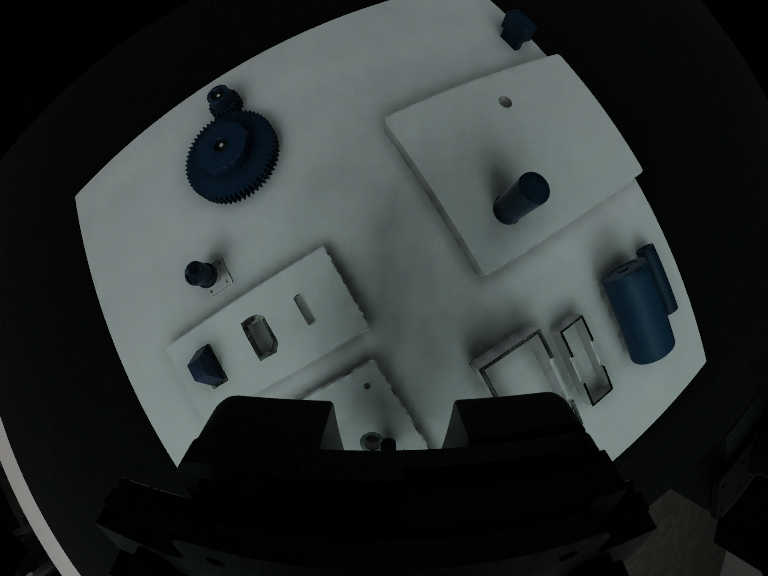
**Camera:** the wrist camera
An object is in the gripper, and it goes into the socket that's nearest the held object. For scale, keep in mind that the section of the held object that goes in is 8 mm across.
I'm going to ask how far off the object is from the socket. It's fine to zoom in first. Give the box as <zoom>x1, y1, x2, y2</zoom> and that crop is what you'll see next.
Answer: <zoom>340, 380, 440, 480</zoom>
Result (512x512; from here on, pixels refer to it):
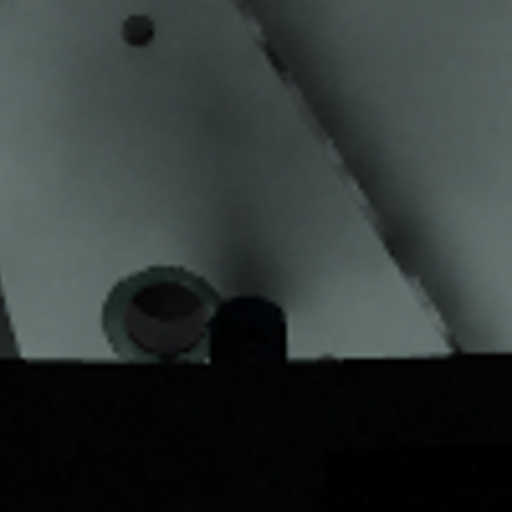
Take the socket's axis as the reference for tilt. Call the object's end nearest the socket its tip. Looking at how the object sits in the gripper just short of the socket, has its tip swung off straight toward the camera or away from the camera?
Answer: Its tip has swung 8.4° toward the camera.
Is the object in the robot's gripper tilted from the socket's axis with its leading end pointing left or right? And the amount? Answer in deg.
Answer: 0.4 deg right
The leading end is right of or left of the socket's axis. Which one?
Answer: Right
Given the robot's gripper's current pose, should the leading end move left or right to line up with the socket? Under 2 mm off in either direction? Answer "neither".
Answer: Left
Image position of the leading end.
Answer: (247, 324)
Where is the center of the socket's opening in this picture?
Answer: (166, 319)
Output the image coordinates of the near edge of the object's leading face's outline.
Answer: (248, 292)
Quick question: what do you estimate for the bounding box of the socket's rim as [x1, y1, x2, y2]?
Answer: [124, 281, 208, 356]
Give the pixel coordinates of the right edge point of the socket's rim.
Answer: (208, 320)
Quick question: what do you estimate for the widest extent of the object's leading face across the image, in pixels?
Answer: 77
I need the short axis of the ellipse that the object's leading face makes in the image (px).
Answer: 63
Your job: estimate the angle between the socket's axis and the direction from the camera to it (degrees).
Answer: 23.1
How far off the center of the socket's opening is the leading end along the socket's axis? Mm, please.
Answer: 3.1 mm
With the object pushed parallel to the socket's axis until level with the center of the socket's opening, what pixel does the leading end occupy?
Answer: (247, 313)
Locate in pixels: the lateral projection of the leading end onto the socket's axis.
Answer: (165, 331)
